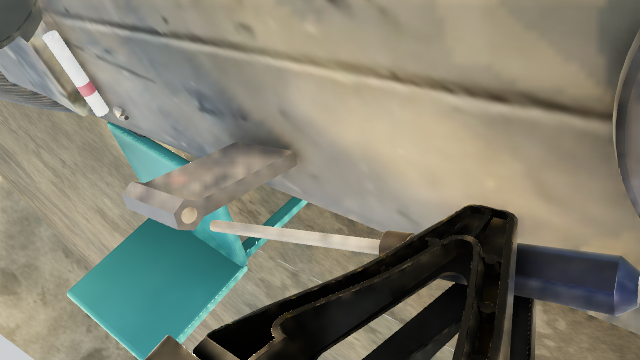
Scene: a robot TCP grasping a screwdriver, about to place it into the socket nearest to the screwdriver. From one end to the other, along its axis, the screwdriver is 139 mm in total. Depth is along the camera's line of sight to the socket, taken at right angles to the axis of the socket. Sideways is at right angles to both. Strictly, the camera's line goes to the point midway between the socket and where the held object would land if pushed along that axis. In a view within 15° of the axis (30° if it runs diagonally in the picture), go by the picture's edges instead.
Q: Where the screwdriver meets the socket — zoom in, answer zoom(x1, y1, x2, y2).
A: zoom(130, 150, 260, 280)
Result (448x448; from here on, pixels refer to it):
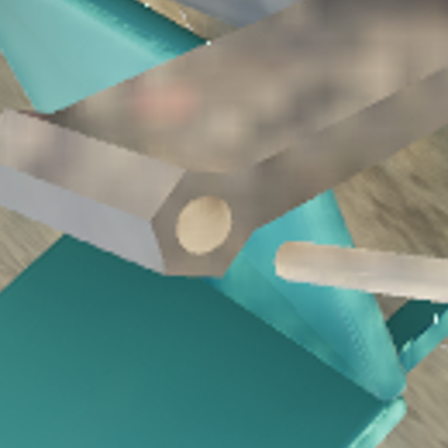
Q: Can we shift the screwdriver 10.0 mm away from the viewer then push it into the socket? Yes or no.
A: No. That move goes the wrong way. Swing the screwdriver's rear end 8 deg toward the bottom of the picture and 6 deg toward the viewer, pivoting on its leading end. Move the screwdriver 10.0 mm toward the viewer. Then push it straight in.
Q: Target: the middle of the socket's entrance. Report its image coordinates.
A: (204, 224)
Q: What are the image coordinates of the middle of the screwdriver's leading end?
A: (287, 259)
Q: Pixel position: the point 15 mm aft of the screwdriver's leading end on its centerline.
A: (383, 274)
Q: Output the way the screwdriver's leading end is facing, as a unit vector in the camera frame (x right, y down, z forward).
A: [-0.81, -0.05, 0.59]
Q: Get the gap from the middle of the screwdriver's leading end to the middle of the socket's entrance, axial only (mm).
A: 2.7
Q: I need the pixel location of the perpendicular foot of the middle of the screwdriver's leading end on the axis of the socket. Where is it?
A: (217, 229)
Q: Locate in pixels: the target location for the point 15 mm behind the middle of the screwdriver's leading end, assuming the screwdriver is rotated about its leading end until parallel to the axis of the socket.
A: (366, 289)
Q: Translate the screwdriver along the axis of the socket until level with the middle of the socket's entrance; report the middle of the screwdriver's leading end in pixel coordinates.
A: (274, 254)
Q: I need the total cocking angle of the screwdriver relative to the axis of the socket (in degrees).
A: 10
